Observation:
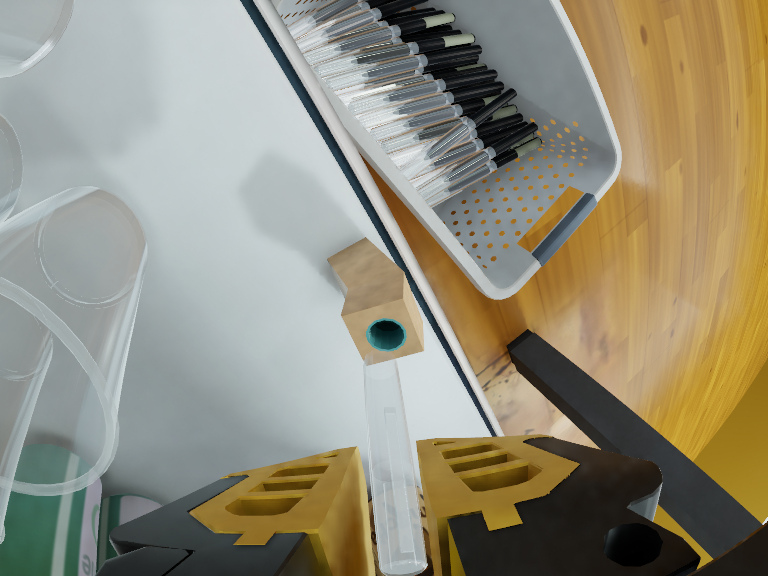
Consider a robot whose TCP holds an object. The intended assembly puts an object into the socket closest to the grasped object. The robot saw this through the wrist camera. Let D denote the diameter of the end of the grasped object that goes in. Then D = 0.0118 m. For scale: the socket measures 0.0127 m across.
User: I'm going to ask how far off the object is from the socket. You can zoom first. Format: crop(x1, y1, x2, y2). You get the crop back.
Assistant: crop(270, 310, 470, 510)
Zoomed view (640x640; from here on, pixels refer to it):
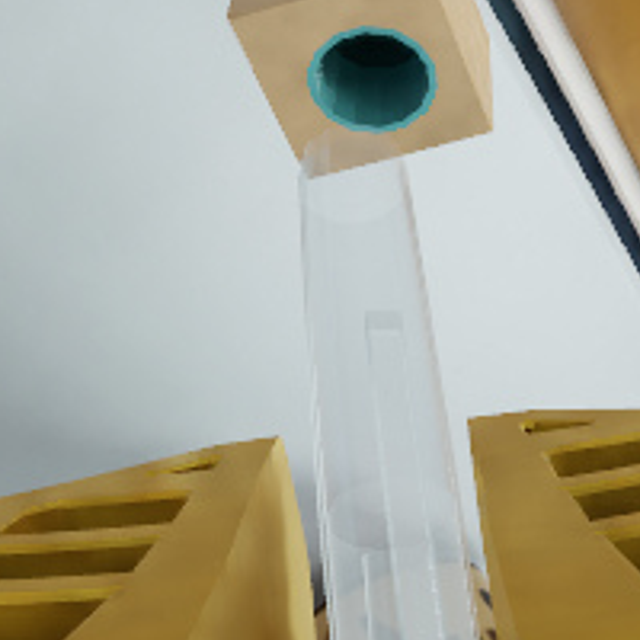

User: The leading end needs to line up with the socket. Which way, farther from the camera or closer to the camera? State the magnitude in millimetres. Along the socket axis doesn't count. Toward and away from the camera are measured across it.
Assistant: Closer, 4 mm

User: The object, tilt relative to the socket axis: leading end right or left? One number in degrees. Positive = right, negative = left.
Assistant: -8

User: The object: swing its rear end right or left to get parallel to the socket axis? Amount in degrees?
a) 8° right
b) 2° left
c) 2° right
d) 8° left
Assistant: d

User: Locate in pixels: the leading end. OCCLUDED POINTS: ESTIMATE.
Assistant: (351, 163)

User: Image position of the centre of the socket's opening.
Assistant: (372, 81)

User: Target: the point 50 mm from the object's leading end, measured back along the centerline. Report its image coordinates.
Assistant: (397, 566)

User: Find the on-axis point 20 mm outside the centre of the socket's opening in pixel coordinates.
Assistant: (362, 197)

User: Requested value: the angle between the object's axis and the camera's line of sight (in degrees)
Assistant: 40°

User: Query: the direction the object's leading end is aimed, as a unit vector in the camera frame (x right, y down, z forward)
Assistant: [-0.08, -0.48, 0.87]

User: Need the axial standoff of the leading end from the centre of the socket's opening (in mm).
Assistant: 10 mm

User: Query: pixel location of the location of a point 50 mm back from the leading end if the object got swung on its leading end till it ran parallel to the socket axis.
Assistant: (310, 560)

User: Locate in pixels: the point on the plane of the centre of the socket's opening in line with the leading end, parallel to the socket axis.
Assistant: (356, 109)
